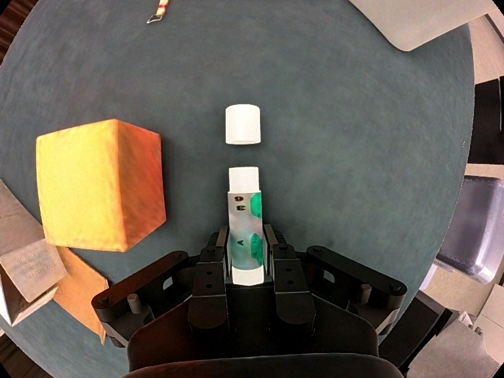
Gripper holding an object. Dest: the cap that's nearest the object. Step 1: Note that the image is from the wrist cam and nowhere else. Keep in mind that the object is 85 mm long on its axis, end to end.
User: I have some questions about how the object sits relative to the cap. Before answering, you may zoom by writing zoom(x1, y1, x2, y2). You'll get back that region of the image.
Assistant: zoom(180, 100, 370, 290)
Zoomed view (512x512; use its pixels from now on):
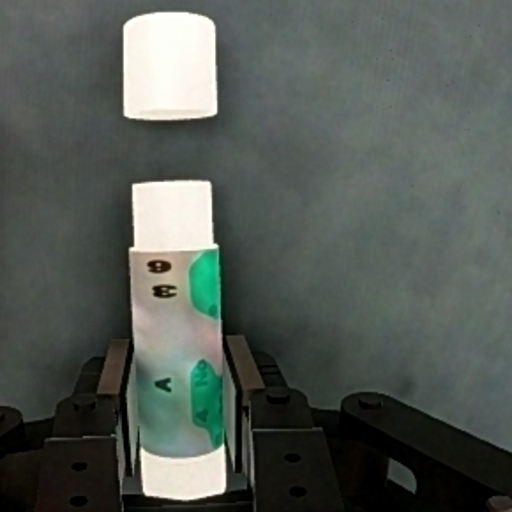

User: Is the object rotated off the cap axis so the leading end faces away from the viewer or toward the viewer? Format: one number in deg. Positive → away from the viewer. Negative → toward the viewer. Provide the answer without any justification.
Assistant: 4

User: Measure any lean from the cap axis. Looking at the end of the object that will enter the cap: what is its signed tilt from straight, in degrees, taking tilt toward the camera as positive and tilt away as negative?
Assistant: -4°

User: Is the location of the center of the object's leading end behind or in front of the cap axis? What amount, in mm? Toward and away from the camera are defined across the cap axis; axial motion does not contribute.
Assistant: Unclear from this view: somewhere between 6 mm in front and 11 mm behind. A closer look or another angle would help.

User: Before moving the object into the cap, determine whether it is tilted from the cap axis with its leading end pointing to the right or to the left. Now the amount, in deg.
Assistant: 1° left
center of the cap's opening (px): [170, 114]
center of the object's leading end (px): [171, 183]
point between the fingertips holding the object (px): [179, 379]
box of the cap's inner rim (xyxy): [130, 109, 210, 119]
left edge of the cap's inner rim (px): [130, 115]
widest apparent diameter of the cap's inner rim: 80 px
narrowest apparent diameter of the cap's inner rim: 9 px
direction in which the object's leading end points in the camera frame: [-0.04, -1.00, -0.04]
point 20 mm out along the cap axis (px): [172, 192]
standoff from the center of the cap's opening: 18 mm
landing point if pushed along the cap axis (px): [170, 115]
